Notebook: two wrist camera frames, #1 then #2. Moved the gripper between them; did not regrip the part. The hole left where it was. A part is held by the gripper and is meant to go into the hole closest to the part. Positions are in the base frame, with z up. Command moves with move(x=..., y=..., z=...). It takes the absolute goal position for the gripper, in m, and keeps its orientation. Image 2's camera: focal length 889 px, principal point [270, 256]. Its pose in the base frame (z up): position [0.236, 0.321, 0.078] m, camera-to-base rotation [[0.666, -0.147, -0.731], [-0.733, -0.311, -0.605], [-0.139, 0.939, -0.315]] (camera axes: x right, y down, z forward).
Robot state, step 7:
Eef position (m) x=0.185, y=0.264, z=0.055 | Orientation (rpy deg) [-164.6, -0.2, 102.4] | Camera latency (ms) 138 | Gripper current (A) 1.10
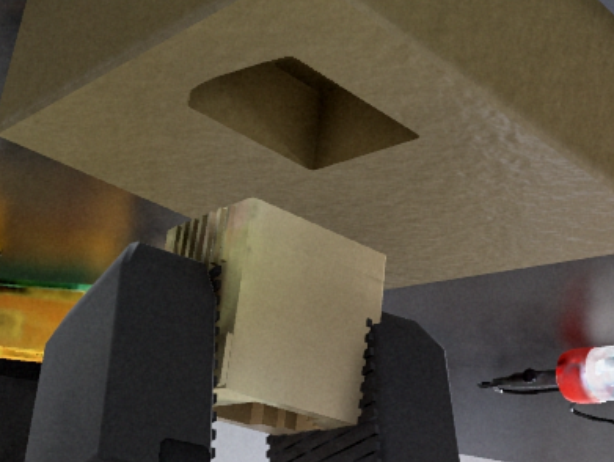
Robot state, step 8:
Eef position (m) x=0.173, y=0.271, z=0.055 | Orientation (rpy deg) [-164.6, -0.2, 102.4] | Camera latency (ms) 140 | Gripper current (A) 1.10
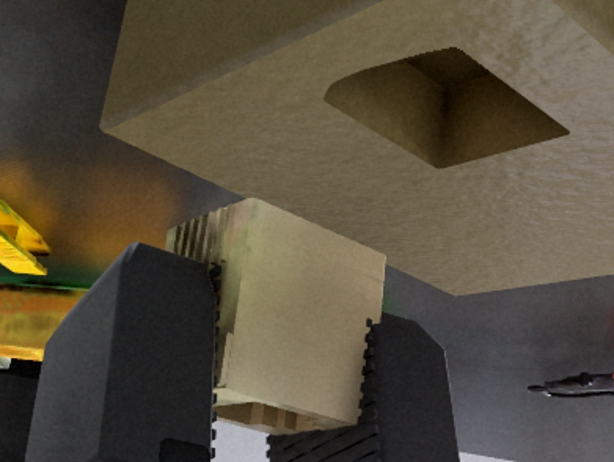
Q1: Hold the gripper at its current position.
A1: move(x=0.173, y=0.271, z=0.055)
